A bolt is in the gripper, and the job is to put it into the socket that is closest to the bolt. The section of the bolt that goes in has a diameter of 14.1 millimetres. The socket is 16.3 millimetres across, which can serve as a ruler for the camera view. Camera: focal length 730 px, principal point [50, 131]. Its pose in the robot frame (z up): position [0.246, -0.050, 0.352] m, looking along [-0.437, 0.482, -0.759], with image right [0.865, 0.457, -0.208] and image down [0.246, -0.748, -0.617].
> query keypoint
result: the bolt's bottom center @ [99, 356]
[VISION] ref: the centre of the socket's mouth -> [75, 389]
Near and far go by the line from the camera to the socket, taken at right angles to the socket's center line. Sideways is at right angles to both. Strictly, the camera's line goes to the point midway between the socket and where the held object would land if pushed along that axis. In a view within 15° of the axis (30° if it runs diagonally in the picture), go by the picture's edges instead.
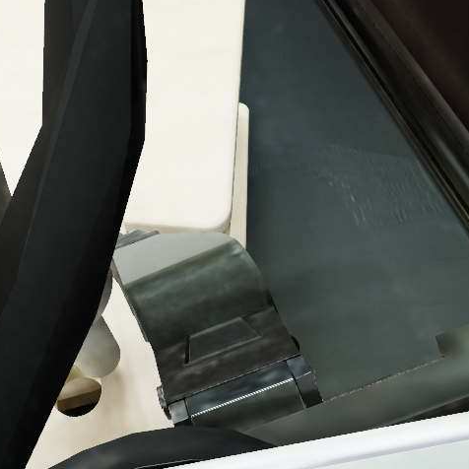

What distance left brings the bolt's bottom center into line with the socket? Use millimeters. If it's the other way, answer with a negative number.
10.9
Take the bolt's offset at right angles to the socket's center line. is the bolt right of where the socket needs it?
yes
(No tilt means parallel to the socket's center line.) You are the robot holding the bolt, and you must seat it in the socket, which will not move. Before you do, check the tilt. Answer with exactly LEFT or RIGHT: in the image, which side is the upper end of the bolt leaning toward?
LEFT
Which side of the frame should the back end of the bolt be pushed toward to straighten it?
Right
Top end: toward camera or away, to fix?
toward
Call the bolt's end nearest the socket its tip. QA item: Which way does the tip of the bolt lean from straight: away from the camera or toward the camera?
The tip leans 3.8° toward the camera.
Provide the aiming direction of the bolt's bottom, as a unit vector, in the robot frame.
[0.12, 0.04, -0.99]
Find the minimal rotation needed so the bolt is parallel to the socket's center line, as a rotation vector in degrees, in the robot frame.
[-2, 7, 0]
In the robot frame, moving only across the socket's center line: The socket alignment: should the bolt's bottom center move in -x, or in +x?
-x
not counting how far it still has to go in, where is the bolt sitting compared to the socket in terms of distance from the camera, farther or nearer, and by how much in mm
farther, 1.6 mm
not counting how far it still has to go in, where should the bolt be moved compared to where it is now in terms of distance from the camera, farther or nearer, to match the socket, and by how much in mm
nearer, 1.6 mm
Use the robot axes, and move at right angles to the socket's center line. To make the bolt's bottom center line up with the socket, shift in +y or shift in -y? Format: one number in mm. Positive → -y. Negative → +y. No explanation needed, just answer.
9.4
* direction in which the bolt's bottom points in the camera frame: [0.33, 0.61, 0.72]
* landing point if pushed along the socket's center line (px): [104, 369]
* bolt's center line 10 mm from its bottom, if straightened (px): [93, 343]
